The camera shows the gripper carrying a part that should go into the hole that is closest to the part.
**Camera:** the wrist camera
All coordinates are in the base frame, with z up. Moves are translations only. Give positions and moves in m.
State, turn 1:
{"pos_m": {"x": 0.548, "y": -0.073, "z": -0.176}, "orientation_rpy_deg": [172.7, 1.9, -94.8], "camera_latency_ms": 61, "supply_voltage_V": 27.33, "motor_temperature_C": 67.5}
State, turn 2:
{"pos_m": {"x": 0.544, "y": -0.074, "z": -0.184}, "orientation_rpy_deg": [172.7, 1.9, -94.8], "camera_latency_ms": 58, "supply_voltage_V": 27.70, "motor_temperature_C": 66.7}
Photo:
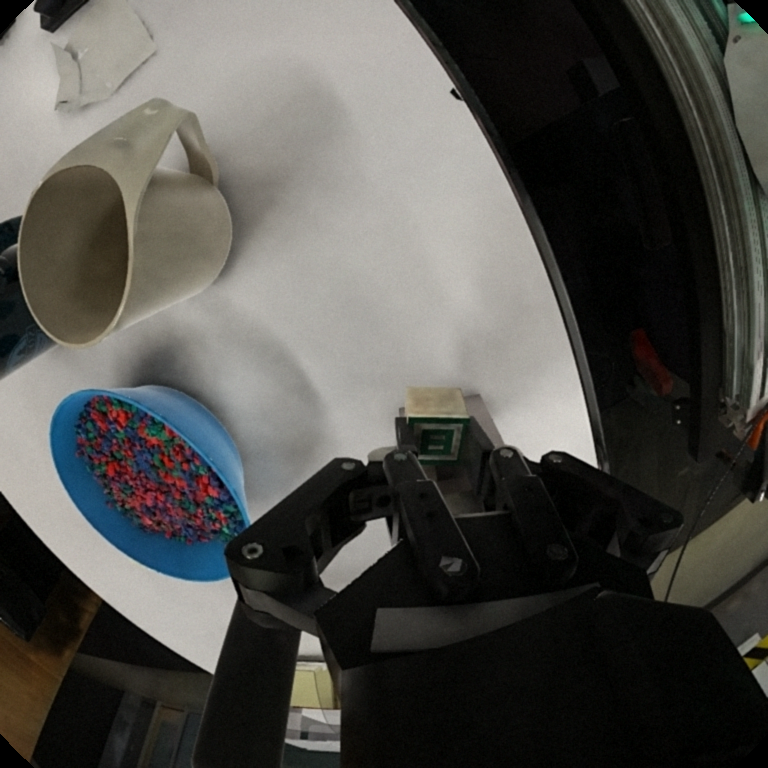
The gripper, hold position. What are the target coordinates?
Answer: {"x": 0.544, "y": -0.074, "z": -0.184}
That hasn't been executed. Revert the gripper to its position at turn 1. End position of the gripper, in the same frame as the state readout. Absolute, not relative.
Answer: {"x": 0.548, "y": -0.073, "z": -0.176}
